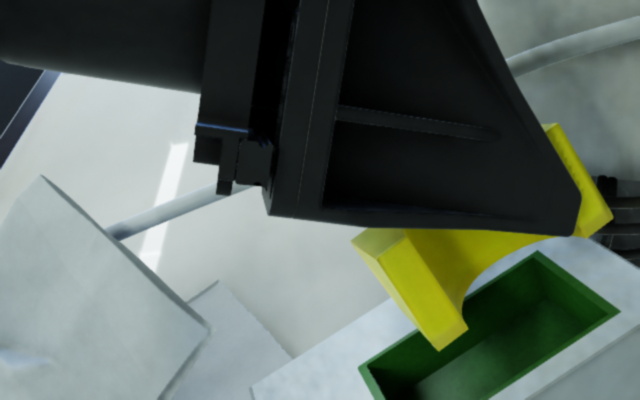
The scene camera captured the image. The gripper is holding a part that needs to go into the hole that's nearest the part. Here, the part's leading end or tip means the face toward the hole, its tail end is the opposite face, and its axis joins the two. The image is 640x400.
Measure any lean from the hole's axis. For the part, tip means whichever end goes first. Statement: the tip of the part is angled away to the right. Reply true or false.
true

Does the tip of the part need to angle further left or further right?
Further left

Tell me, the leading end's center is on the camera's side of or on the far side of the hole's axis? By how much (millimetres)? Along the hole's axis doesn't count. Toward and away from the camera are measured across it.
11.6 mm to the far side

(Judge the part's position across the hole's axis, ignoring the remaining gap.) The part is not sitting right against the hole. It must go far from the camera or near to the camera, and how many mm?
Near to the camera, by 11.6 mm.

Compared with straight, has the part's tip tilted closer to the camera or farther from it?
Closer to the camera.

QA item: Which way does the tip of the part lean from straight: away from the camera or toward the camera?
The tip leans 13° toward the camera.

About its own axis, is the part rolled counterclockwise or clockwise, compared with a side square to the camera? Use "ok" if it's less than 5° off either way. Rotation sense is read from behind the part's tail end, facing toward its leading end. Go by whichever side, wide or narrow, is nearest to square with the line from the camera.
counterclockwise

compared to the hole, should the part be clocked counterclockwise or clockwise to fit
clockwise

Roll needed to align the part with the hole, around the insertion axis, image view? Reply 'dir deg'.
cw 2

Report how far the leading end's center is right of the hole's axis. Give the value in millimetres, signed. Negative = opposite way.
14.5
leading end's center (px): (500, 269)
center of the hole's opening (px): (478, 341)
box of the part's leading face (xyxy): [401, 201, 614, 352]
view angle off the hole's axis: 43°
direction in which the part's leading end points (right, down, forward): [0.56, 0.79, 0.24]
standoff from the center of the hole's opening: 12.2 mm
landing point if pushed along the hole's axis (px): (511, 297)
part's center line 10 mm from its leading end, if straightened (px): (490, 245)
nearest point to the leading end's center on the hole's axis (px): (464, 313)
